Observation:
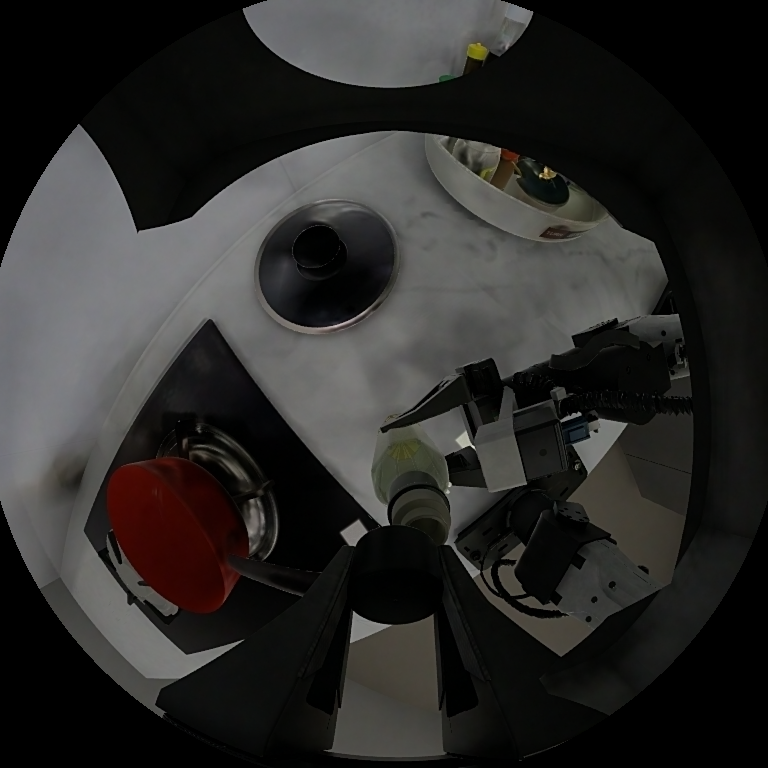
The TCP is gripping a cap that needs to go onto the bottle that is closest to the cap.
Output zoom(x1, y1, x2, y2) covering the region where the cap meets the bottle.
zoom(300, 470, 470, 640)
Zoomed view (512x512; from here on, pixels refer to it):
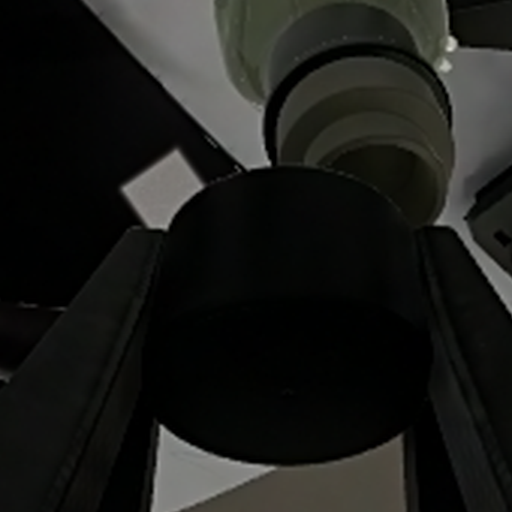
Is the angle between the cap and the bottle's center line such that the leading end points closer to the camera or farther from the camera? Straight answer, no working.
Closer
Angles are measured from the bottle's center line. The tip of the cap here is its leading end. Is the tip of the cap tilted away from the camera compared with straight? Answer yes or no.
no
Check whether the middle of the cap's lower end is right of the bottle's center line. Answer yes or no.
No
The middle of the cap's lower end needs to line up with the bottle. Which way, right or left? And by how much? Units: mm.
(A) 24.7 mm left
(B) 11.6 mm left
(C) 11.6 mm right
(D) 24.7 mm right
C
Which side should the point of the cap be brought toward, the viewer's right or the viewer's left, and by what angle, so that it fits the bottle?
The viewer's left, 2°
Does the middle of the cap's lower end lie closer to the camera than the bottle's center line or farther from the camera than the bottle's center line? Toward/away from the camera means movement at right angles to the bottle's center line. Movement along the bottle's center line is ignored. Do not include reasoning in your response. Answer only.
Farther
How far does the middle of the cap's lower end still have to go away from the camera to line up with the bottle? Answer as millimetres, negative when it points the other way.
-2.4
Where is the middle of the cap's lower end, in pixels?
[288, 258]
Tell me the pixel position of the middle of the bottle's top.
[375, 198]
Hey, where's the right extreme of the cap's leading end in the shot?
[414, 244]
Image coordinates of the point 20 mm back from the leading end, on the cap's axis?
[287, 380]
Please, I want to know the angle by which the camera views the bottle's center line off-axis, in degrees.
32 deg
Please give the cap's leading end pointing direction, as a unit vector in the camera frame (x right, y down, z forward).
[0.03, -0.12, 0.99]
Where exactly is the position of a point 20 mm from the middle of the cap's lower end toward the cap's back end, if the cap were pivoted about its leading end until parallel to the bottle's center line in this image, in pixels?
[290, 366]
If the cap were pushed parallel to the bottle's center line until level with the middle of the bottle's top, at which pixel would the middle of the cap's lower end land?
[287, 224]
